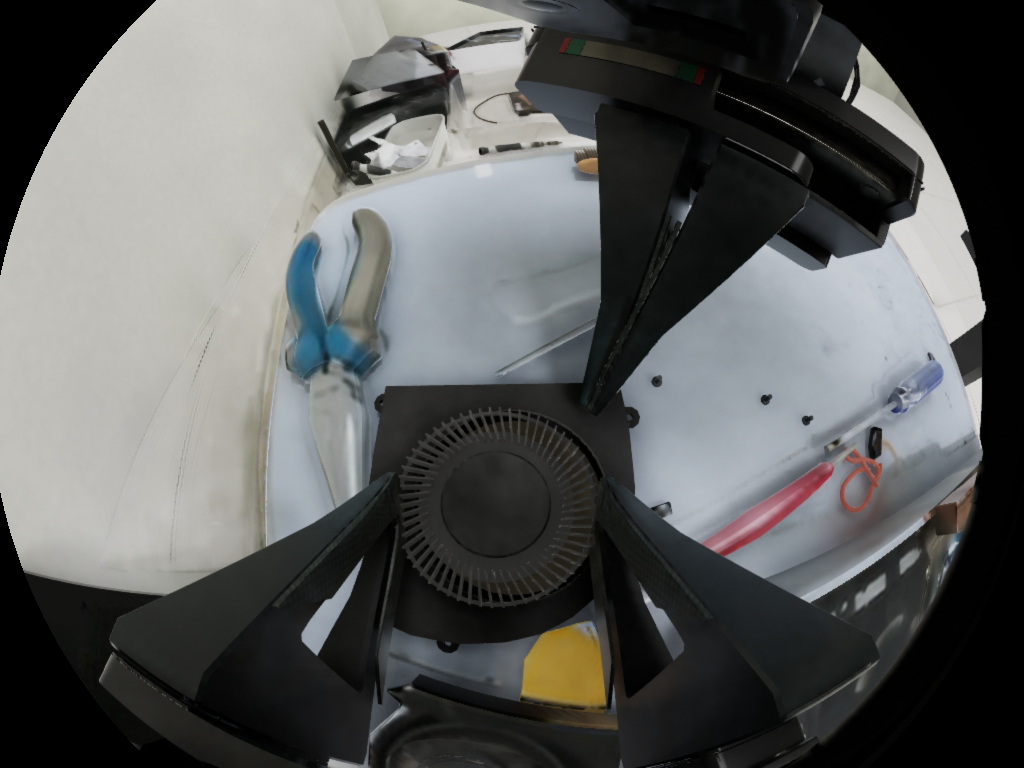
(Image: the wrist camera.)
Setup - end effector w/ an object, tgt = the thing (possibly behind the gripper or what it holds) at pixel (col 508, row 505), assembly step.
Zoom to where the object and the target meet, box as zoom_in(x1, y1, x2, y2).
zoom_in(370, 330, 740, 700)
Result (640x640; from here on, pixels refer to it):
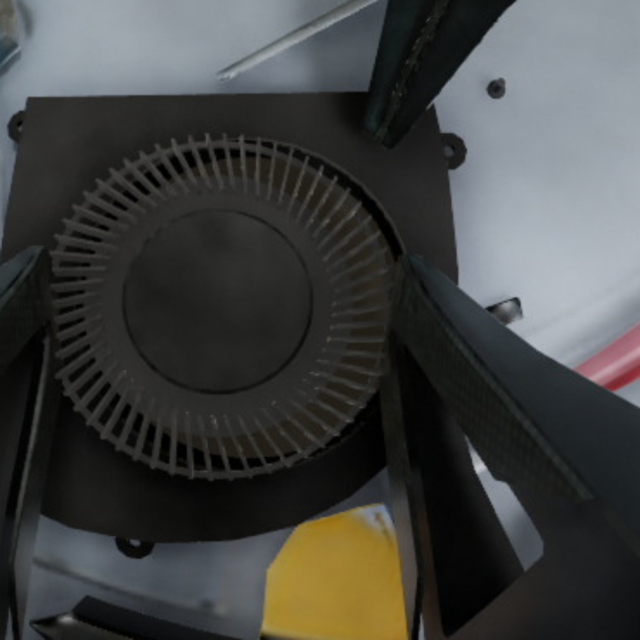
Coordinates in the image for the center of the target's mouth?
(239, 304)
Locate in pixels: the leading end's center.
(218, 303)
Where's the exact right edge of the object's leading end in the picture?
(391, 302)
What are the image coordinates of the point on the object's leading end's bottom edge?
(217, 478)
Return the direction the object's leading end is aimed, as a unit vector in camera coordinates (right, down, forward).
[-0.02, 0.47, 0.88]
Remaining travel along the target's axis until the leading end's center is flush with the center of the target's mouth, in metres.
Can't tell exactly from nearly end-on: roughly 0.001 to 0.013 m. A side view would settle it.
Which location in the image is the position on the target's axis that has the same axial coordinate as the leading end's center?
(235, 303)
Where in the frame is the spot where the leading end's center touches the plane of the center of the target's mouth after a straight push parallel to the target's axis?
(223, 305)
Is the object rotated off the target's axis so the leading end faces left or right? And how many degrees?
left, 7°
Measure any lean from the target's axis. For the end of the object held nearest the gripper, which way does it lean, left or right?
right
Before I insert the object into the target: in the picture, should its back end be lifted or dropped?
Dropped
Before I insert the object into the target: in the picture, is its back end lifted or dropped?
Lifted
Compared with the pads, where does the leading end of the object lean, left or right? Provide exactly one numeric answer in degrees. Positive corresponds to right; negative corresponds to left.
1
